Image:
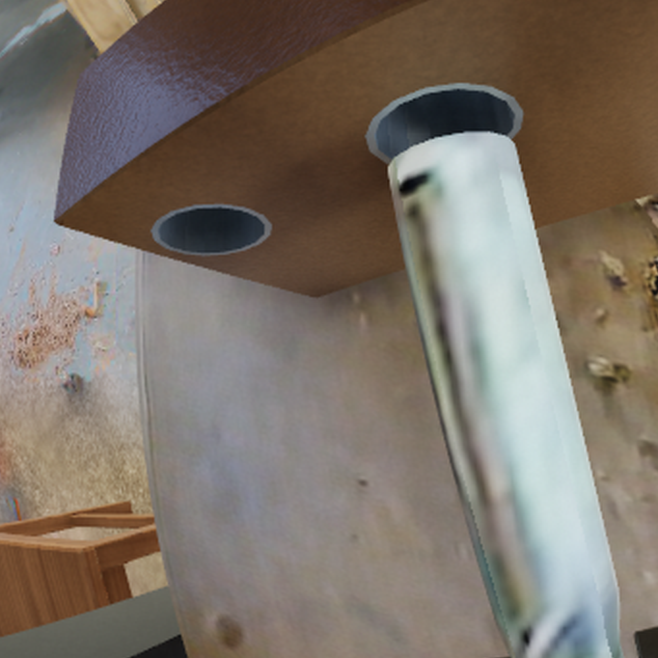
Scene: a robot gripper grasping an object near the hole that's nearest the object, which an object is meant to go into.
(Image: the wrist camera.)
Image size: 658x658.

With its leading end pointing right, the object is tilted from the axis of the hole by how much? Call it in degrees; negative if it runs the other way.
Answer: -1.6
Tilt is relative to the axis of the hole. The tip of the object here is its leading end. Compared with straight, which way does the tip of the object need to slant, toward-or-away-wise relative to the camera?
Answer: Away from the camera
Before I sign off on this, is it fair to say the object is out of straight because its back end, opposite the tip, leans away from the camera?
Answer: Yes
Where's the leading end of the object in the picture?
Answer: (451, 159)
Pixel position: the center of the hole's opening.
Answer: (445, 131)
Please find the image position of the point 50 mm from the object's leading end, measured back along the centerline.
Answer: (533, 516)
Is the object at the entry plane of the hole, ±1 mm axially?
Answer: No
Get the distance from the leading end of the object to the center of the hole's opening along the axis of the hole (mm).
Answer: 4.9 mm
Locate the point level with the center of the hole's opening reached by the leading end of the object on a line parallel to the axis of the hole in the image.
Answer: (446, 129)
